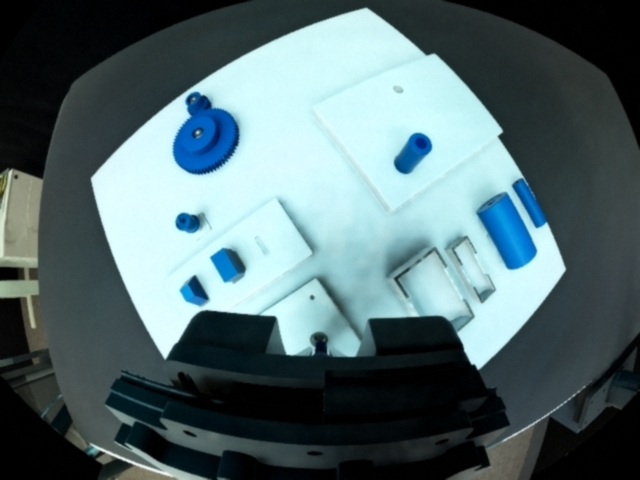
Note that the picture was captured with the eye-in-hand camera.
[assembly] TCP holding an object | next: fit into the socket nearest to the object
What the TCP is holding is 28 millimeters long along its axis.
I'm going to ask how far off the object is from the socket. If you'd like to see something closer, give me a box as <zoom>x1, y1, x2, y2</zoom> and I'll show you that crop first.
<zoom>280, 310, 380, 410</zoom>
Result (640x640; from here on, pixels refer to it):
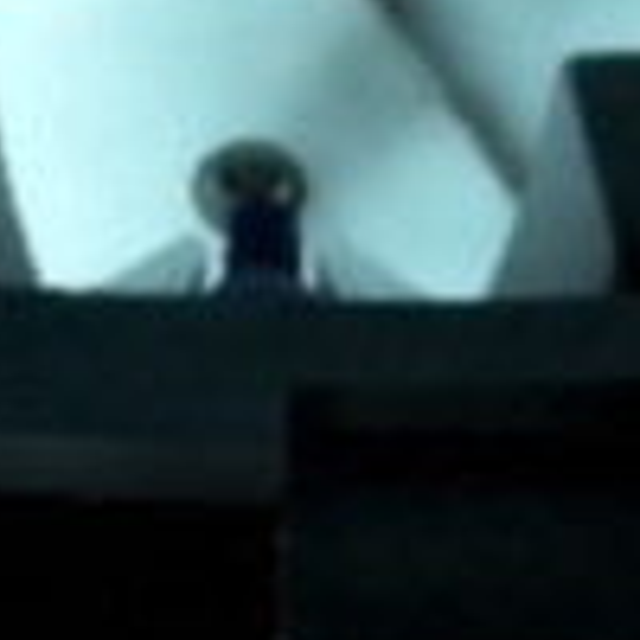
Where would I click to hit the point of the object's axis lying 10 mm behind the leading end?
(261, 269)
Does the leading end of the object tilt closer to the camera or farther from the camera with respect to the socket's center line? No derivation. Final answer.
closer
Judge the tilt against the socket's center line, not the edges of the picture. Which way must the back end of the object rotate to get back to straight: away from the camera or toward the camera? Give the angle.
Toward the camera, 9°
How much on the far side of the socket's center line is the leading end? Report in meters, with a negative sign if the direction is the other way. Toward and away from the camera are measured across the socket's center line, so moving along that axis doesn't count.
0.004
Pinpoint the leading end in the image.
(263, 227)
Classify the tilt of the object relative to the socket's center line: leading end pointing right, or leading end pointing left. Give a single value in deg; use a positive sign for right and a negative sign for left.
1
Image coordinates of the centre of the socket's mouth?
(249, 191)
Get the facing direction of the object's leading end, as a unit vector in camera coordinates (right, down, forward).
[0.02, -0.06, 1.00]
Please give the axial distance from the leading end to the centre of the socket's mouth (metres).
0.002
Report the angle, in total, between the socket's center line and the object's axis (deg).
9
